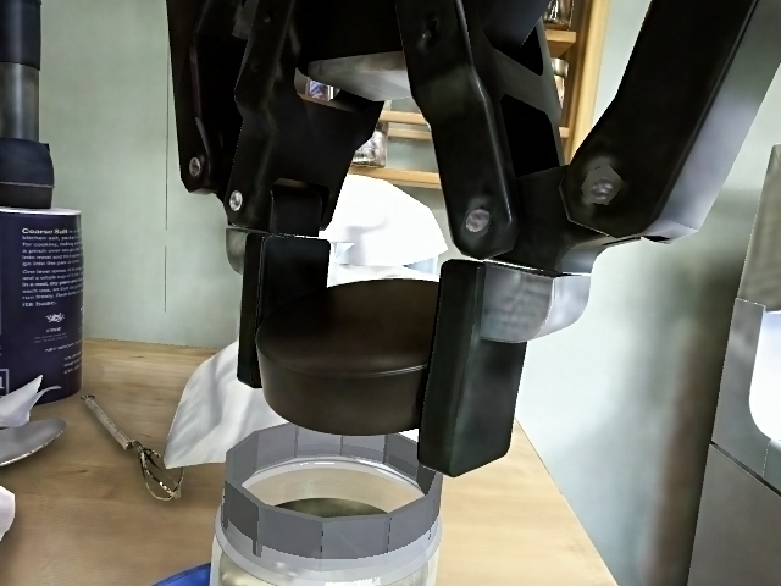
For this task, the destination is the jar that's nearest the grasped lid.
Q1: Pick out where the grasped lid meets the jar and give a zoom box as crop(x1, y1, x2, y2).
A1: crop(120, 126, 580, 586)
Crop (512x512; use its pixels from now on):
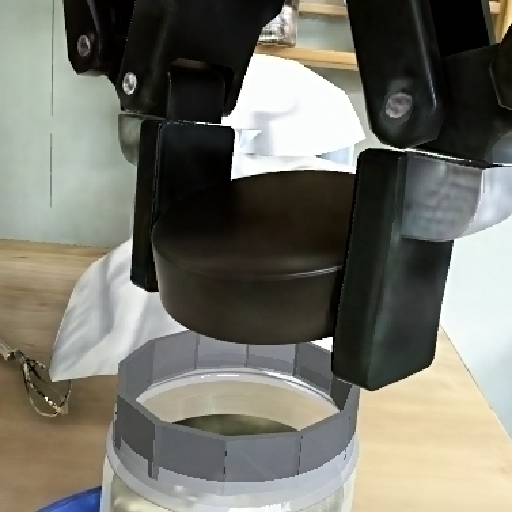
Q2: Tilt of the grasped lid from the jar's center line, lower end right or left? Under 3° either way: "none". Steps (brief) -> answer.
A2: Lower end at (287, 271)
10 mm back along its center line: (282, 226)
If it were straight, that would be at (291, 223)
The difference has a component of 8.4 px left
At about 5.03 px/mm, that's 8.4 / 5.03 = 1.7 mm
Its top leans asin(1.7 / 10) = 10° that way, so its lower end points right
=> right
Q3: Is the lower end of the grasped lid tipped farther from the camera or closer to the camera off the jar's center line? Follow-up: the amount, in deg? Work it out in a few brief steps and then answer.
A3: Lower end at (287, 271)
10 mm back along its center line: (282, 226)
If it were straight, that would be at (291, 223)
The difference has a component of 2.1 px closer to the camera
At about 1.07 px/mm, that's 2.1 / 1.07 = 2.0 mm
Its top leans asin(2.0 / 10) = 12° that way, so its lower end points farther from the camera
=> 12° farther
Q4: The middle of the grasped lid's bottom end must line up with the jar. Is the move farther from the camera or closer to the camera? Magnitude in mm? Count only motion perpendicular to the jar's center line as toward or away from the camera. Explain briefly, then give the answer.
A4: Lower end at (287, 271), jar at (240, 372)
Gap along the axis ≈ 17.9 mm
Pushed straight on, it lands at (279, 354)
Its miss has a component of 20.5 px farther from the camera
Scale that way ≈ 2.21 px/mm
Offset = 20.5 / 2.21 = 9.3 mm
=> 9.3 mm closer
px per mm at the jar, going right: 5.2
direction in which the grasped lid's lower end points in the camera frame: [0.07, 0.94, 0.34]
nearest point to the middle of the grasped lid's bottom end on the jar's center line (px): (247, 282)
